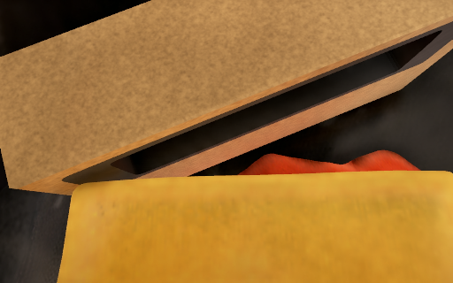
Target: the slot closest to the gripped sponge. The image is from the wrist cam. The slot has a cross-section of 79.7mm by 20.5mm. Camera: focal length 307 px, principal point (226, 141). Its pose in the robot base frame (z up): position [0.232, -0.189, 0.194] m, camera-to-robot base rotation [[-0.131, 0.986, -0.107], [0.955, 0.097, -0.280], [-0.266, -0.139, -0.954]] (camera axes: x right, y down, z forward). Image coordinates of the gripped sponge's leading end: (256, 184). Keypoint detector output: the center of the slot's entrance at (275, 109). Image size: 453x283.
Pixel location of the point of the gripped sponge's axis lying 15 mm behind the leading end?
(258, 253)
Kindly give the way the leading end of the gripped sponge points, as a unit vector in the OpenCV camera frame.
[0.00, -0.92, 0.40]
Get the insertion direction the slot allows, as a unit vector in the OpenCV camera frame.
[-0.37, -0.90, 0.23]
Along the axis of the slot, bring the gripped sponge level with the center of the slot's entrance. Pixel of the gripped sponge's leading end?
(231, 126)
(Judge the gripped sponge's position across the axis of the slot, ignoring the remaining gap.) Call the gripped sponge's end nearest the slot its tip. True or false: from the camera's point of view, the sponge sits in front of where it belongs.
True
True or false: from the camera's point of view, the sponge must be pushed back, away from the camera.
True
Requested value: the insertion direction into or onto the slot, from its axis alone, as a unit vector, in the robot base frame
[-0.86, -0.51, 0.00]
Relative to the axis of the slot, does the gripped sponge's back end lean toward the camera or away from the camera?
Toward
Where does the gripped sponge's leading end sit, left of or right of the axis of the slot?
Left
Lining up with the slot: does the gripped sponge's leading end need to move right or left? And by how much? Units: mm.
Right, 11.5 mm
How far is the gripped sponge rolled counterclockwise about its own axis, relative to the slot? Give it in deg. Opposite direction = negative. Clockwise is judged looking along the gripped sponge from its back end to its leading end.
1
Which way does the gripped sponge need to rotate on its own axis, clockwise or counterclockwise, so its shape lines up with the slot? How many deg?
Clockwise, 1°
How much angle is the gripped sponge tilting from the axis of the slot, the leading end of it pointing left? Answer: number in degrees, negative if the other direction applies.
-19
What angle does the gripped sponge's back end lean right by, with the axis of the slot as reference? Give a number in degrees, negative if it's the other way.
-19
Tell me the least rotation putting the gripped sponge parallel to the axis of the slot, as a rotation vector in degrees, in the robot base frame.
[-8, 13, 18]
